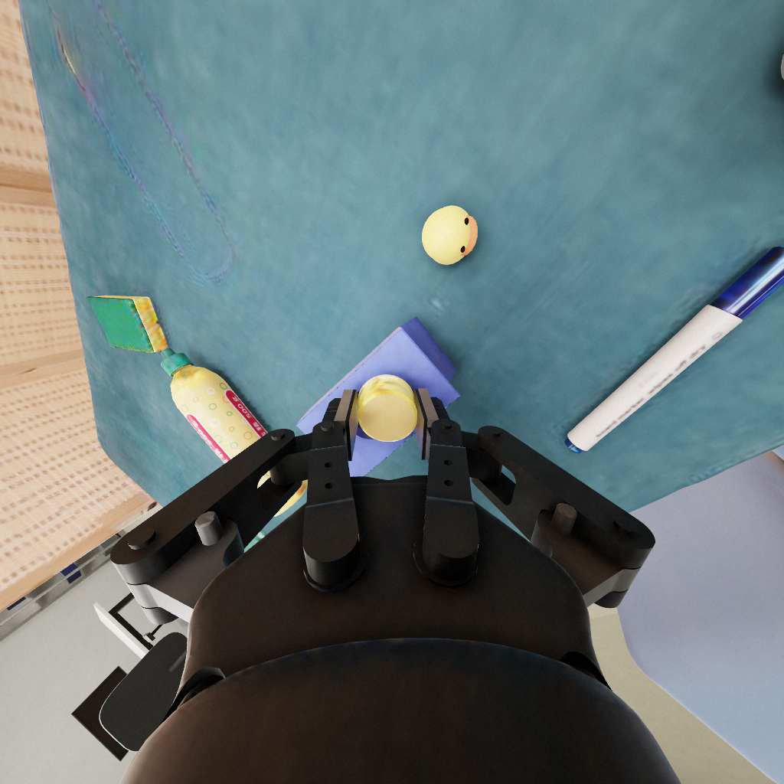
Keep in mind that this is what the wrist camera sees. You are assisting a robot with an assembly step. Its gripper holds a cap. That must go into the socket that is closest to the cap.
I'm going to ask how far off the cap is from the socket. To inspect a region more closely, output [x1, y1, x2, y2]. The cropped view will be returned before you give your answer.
[300, 340, 470, 510]
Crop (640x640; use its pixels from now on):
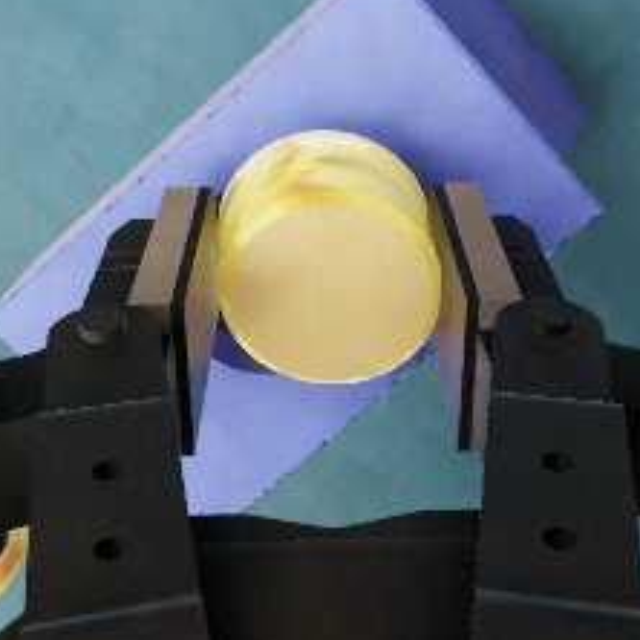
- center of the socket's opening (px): (269, 280)
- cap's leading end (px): (324, 226)
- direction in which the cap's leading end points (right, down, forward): [-0.04, -0.40, 0.92]
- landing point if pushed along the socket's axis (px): (323, 212)
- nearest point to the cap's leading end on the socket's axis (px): (267, 299)
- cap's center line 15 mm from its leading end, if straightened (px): (325, 255)
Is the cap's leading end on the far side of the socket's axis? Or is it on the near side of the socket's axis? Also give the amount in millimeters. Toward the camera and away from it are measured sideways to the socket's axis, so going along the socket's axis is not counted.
12 mm to the near side
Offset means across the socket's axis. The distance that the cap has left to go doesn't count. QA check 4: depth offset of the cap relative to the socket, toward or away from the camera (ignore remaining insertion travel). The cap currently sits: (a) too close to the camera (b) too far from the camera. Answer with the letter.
a
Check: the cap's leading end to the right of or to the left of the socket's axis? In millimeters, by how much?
8 mm right
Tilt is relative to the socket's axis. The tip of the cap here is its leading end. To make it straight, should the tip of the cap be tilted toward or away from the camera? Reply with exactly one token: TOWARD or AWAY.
AWAY
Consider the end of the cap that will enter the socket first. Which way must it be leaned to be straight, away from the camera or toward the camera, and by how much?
Away from the camera, 9°
